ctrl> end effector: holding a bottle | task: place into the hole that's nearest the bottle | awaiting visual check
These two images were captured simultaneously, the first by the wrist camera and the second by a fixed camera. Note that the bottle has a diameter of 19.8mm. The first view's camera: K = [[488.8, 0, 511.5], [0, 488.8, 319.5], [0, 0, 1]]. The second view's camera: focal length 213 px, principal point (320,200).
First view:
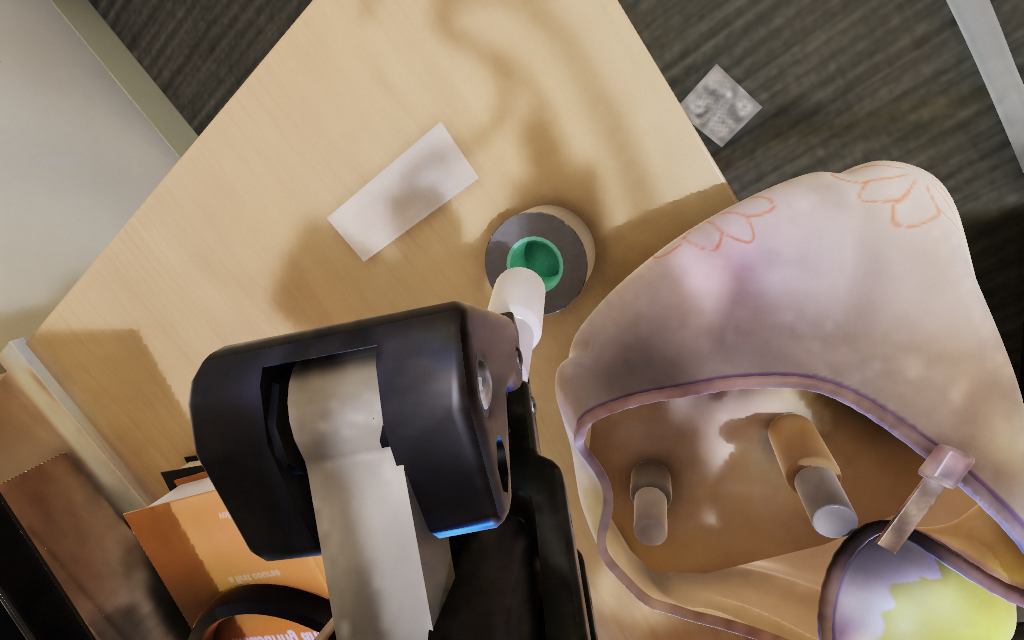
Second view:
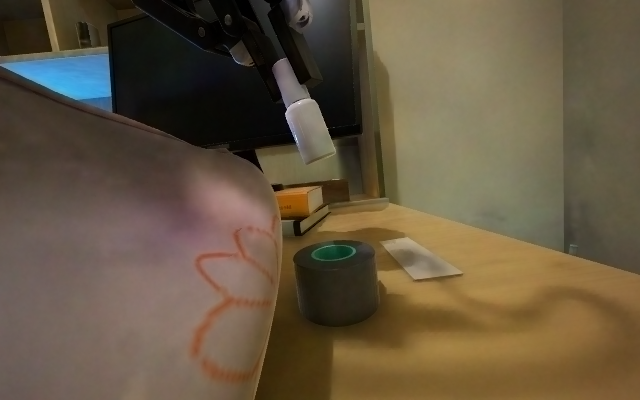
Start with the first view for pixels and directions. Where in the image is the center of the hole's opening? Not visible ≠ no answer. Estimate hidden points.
(534,265)
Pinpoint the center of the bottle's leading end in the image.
(520,289)
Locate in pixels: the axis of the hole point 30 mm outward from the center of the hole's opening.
(519,279)
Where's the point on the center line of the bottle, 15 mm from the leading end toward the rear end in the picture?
(516,308)
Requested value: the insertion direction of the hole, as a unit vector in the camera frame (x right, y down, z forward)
[0.27, -0.31, 0.91]
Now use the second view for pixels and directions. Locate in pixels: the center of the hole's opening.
(333,252)
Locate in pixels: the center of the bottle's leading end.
(321,159)
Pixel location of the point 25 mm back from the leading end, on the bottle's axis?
(304,119)
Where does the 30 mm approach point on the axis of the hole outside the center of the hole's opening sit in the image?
(328,207)
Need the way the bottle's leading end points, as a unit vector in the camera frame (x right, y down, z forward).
[0.38, 0.92, 0.11]
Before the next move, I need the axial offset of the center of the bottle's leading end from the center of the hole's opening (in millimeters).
60
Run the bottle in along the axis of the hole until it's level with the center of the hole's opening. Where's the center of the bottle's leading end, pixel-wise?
(332,257)
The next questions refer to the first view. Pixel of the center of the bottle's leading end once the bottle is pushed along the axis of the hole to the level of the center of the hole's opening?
(550,259)
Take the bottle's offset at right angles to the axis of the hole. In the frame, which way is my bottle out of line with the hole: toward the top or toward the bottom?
top
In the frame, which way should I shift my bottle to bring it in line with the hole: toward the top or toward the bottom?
bottom
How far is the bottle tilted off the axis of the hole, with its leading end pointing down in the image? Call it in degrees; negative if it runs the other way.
-12
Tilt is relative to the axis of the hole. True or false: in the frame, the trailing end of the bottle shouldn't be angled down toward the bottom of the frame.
True
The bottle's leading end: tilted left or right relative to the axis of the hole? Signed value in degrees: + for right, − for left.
-10
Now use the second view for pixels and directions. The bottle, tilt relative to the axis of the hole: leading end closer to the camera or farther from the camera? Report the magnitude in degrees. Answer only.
2° farther
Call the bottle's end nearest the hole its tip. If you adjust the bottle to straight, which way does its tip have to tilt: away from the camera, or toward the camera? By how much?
Toward the camera, 2 degrees
